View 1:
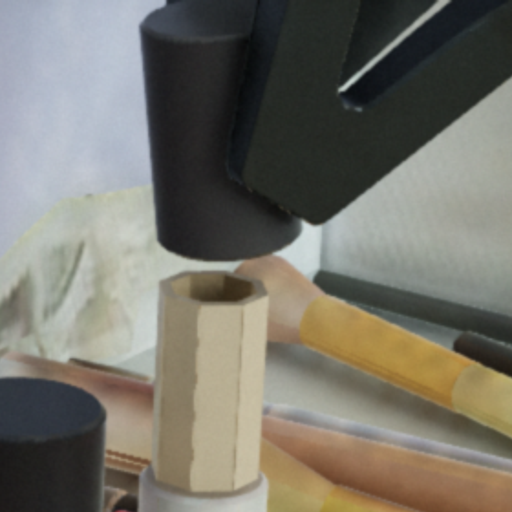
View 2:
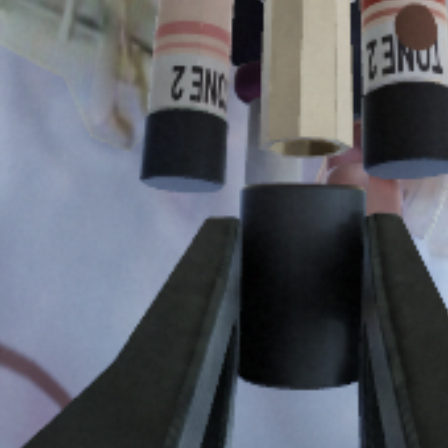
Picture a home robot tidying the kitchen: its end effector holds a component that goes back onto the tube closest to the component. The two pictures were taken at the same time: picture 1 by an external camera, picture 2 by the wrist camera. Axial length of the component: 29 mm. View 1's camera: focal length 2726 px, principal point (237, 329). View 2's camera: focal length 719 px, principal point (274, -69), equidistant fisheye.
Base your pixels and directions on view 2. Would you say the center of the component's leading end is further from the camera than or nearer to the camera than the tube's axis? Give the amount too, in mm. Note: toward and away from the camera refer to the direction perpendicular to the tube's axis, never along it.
nearer, 2.1 mm
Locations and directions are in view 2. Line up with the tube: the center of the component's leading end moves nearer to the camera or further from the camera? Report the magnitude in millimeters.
further, 2.1 mm
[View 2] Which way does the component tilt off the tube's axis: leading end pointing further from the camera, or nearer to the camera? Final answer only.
nearer
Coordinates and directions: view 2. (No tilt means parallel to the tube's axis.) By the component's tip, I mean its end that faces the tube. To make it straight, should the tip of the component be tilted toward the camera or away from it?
The tip should be tilted 8° away from the camera.
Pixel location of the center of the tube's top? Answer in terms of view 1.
(213, 287)
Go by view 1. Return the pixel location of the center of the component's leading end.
(230, 237)
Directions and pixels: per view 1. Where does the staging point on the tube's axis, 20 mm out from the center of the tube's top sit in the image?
(222, 136)
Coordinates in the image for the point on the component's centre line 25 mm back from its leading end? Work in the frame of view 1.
(216, 47)
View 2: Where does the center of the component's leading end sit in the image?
(303, 186)
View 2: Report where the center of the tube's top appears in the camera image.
(306, 148)
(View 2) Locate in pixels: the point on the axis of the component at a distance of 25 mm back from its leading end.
(300, 352)
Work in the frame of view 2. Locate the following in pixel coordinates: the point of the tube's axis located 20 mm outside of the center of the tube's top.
(304, 277)
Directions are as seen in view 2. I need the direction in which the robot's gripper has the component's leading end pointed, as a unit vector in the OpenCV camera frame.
[0.02, -0.91, 0.40]
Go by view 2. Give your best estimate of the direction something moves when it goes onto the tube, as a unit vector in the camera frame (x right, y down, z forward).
[0.02, -0.85, 0.52]
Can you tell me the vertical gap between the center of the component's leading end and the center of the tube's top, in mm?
6.5 mm
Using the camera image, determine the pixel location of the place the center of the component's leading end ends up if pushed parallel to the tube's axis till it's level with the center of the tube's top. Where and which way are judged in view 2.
(303, 145)
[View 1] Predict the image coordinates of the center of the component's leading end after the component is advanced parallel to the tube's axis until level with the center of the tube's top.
(227, 285)
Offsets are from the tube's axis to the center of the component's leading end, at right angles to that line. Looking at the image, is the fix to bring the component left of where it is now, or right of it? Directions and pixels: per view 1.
The fix is to bring it left.
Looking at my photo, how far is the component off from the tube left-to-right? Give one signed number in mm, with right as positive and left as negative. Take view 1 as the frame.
+1.7 mm
